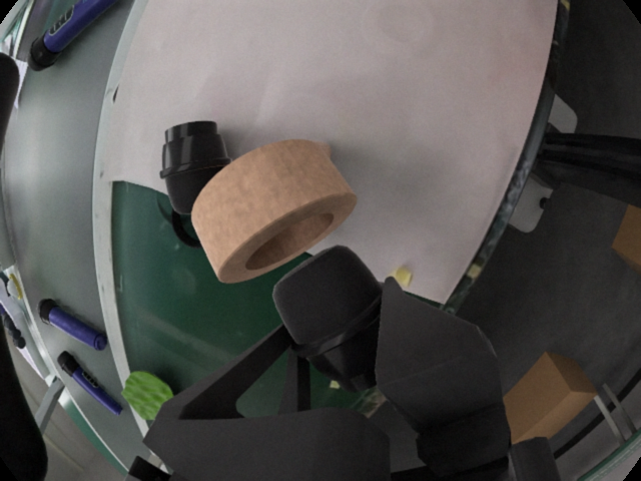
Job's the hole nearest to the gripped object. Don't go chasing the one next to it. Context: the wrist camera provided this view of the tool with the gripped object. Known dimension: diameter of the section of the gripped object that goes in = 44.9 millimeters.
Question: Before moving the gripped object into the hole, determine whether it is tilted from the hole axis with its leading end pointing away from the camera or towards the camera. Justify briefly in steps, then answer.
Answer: If it were straight, the gripped object would be seen about 81° from end-on
It's seen about 90° from end-on
Its rear end leans 90 - 81 = 9° away from the camera, so its leading end points towards the camera
Final answer: towards
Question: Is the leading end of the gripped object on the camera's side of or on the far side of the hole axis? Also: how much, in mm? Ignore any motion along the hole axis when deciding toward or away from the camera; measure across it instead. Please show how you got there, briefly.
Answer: Leading end at [303, 261], hole at [290, 243]
Gap along the axis ≈ 13.2 mm
Pushed straight in, it lands at [288, 236]
Its miss has a component of 6.9 px towards the camera
Scale that way ≈ 0.53 px/mm
Offset = 6.9 / 0.53 = 13.0 mm
Final answer: 13.0 mm to the camera's side
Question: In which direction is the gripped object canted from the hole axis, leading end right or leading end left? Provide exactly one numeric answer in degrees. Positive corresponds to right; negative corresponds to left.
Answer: -2
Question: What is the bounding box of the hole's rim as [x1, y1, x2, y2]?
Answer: [245, 213, 333, 270]
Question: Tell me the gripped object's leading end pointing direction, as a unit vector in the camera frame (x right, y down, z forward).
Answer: [-0.55, -0.83, 0.04]
